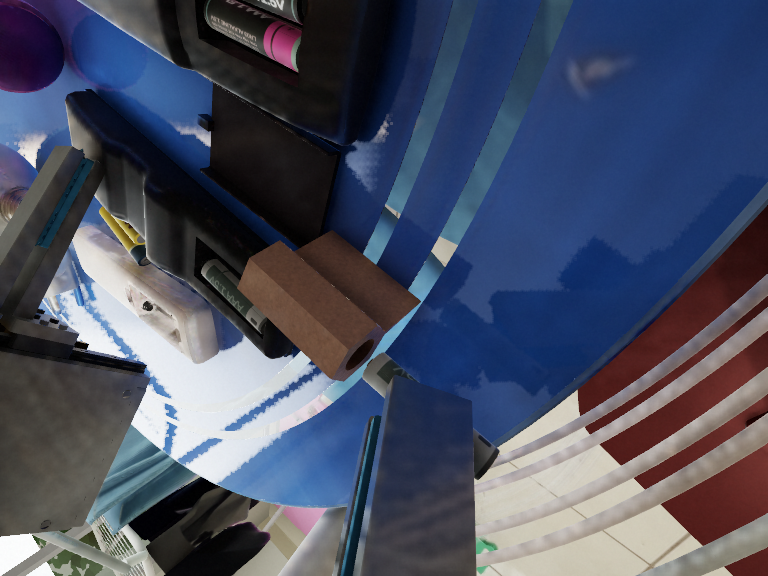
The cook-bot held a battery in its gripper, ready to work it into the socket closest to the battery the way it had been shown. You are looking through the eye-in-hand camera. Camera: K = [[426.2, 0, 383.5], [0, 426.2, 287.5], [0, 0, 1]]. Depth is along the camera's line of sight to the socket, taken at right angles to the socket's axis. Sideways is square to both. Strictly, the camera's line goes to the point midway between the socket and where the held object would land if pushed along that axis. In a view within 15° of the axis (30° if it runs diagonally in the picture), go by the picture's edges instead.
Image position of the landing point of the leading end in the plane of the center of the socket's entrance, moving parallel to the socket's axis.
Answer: (365, 358)

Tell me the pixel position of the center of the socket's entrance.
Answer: (360, 354)

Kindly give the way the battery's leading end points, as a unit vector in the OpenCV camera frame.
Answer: [-0.75, -0.59, 0.31]

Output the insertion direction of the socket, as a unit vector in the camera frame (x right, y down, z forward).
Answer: [-0.73, -0.60, 0.33]

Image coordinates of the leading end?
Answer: (370, 362)

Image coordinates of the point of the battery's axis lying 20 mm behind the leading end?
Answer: (420, 406)

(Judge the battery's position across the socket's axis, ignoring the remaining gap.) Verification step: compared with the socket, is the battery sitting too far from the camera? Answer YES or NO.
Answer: YES

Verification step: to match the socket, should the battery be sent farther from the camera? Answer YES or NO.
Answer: NO
